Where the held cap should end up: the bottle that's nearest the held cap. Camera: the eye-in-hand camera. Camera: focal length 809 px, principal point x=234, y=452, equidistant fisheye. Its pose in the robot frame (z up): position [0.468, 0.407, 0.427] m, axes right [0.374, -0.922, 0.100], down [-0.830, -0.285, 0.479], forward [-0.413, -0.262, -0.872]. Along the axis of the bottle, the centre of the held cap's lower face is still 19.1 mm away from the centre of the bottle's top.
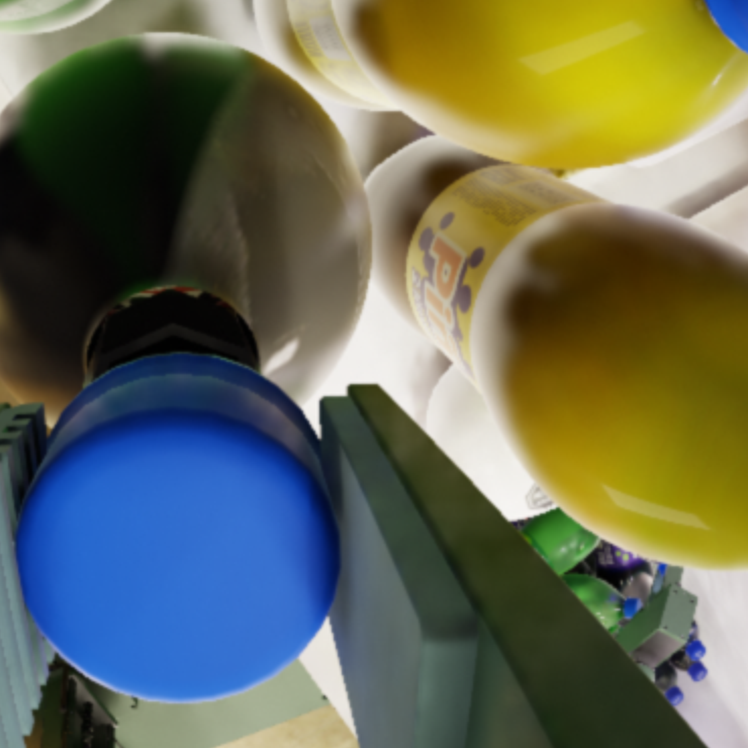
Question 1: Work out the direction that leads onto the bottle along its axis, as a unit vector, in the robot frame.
[0.00, 0.00, -1.00]

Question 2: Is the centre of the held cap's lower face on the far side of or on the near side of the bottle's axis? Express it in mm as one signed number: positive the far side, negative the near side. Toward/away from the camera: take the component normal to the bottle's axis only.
0.0

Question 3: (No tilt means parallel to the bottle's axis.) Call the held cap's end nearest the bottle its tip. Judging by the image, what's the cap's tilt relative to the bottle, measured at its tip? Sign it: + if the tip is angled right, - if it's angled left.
4°

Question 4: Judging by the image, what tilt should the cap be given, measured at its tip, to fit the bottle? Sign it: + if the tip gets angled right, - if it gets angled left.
-4°

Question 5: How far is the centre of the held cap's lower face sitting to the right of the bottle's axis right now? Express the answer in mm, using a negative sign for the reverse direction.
+0.1

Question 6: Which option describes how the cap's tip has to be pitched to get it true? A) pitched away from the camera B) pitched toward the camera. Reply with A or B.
B

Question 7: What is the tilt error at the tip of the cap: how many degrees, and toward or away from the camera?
10° away from the camera

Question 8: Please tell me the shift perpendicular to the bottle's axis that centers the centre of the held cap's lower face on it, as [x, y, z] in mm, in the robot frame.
[0.0, 0.1, 0.0]
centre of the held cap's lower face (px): x=183, y=496
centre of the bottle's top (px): x=176, y=417
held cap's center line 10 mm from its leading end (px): x=179, y=535
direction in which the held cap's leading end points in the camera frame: [-0.02, -0.33, 0.94]
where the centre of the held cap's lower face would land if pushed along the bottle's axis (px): x=176, y=417
